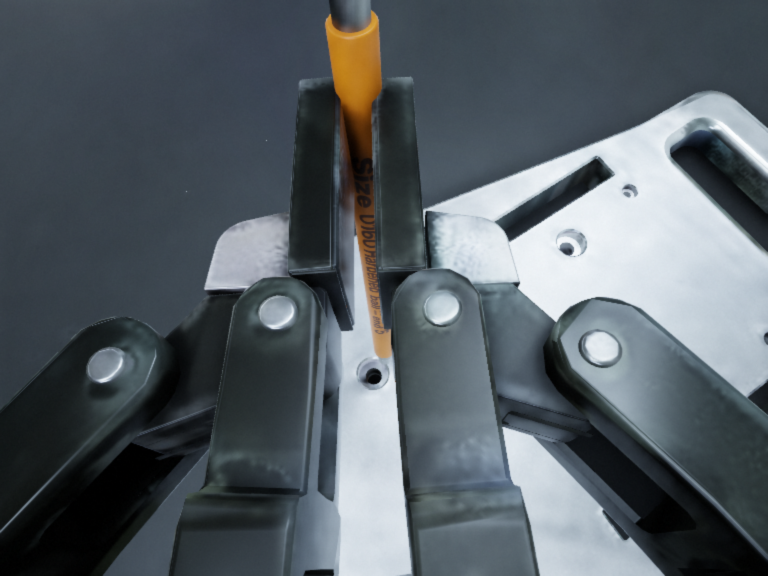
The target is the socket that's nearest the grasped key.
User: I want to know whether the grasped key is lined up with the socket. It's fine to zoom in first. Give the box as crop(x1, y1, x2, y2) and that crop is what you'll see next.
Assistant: crop(330, 320, 440, 430)
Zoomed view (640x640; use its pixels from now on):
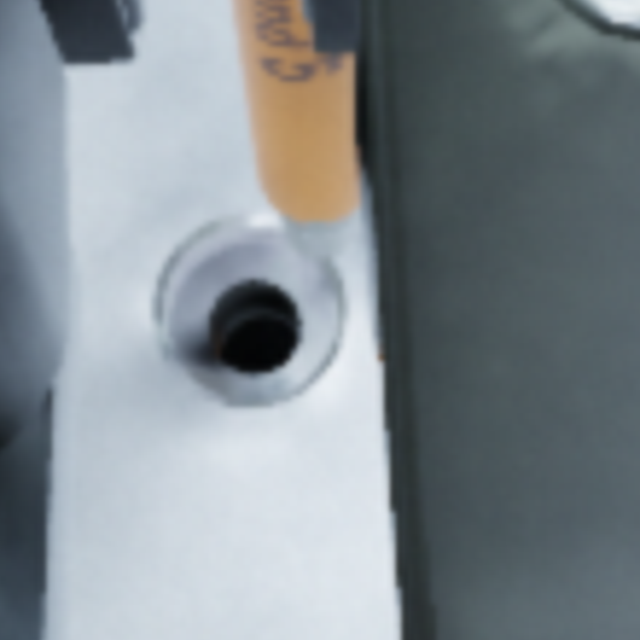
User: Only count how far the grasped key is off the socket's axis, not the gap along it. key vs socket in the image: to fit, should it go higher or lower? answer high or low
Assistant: low
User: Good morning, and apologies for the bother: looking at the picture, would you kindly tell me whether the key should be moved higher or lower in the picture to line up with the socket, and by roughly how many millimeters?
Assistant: Lower, by 4.7 mm
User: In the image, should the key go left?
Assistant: Yes
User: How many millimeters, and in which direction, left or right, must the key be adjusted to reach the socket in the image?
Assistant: 5.0 mm, left
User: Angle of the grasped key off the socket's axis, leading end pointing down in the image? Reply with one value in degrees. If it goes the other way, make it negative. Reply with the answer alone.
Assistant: 8
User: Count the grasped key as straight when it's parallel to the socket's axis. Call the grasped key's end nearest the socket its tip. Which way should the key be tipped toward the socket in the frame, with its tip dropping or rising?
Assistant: rising
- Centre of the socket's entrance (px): (249, 309)
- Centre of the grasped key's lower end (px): (323, 229)
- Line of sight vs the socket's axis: 11°
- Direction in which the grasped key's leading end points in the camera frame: [0.04, 0.47, 0.88]
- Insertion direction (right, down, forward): [0.03, 0.34, 0.94]
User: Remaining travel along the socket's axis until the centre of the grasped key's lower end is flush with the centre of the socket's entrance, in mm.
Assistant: Can't tell exactly when looking along the axis: about 0 to 17 mm. A side view would help.
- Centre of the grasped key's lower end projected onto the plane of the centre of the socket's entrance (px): (324, 239)
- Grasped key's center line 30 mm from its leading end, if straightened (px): (309, 118)
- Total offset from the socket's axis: 6.9 mm
